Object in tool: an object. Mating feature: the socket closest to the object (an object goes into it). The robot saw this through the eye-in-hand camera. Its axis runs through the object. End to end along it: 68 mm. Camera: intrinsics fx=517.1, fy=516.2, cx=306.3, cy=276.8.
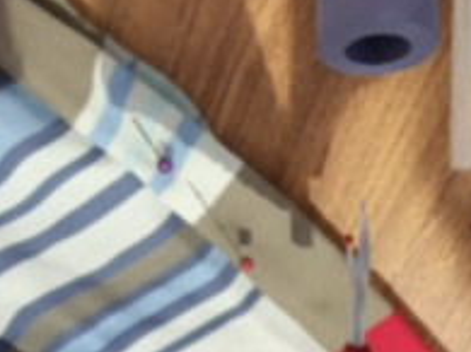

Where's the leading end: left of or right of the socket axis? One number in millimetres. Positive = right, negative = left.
-3.1
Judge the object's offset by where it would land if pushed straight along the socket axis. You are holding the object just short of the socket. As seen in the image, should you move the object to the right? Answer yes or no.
Yes
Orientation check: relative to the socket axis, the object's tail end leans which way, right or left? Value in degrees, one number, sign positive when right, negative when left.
-3.2
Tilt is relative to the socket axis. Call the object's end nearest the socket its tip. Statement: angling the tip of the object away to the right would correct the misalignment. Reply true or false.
false
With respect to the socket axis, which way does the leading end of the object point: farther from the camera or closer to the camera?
closer
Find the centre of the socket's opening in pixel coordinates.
(377, 50)
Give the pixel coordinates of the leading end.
(362, 197)
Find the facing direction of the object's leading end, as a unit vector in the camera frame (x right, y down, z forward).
[0.01, -0.97, -0.23]
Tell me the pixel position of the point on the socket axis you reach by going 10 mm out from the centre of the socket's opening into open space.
(378, 107)
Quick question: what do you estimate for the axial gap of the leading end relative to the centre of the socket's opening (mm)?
25.5
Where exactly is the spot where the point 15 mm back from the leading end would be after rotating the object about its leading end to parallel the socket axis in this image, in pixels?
(364, 281)
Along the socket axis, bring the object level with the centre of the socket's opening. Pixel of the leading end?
(359, 56)
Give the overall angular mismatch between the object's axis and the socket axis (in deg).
14.8
